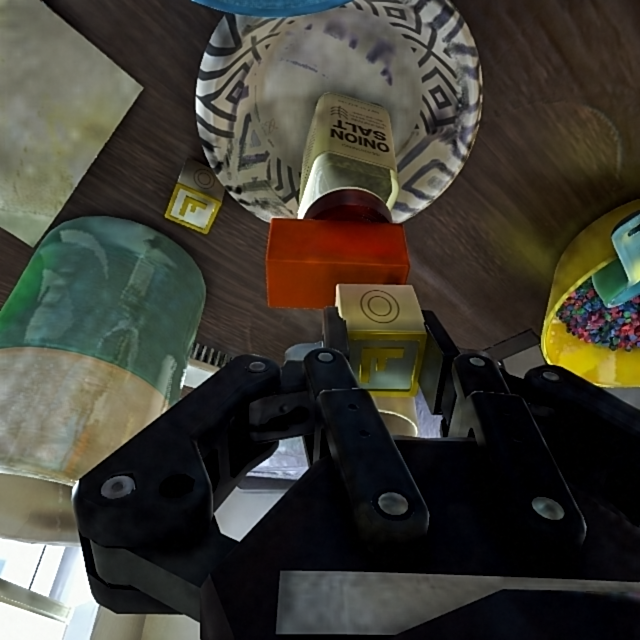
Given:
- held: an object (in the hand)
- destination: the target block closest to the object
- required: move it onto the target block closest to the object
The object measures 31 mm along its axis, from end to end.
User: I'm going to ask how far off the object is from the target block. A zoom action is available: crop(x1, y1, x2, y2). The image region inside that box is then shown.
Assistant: crop(200, 160, 540, 500)
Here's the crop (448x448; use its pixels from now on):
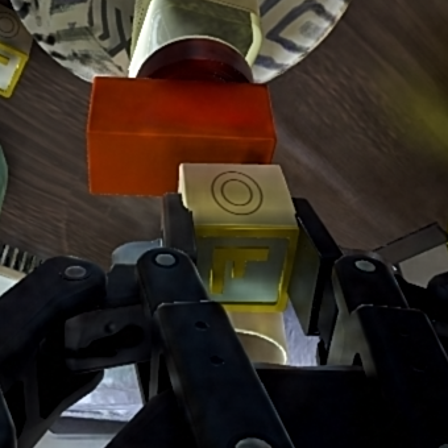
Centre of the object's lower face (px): [225, 203]
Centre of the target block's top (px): [179, 169]
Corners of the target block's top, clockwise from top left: [85, 132], [278, 140], [262, 202], [89, 195]
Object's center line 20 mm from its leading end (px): [233, 245]
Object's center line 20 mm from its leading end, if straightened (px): [230, 256]

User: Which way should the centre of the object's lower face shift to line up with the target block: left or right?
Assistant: Left

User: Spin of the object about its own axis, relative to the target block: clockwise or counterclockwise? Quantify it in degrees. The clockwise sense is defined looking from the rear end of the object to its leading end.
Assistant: Counterclockwise, 1°

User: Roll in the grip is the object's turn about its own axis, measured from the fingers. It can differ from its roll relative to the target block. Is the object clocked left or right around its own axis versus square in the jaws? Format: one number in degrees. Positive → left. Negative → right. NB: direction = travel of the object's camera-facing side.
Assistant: 1

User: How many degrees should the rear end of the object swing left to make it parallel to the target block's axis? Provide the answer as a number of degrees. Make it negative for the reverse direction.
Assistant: 3

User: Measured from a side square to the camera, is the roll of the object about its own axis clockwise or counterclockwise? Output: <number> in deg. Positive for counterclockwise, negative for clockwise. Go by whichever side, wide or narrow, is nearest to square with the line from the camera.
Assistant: -14

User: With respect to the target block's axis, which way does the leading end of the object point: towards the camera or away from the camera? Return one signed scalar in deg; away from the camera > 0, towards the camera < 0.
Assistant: 12

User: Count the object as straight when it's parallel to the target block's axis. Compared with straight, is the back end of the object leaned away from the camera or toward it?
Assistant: Toward the camera

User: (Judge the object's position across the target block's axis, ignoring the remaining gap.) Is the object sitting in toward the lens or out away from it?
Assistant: in

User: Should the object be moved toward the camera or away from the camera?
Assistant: away from the camera
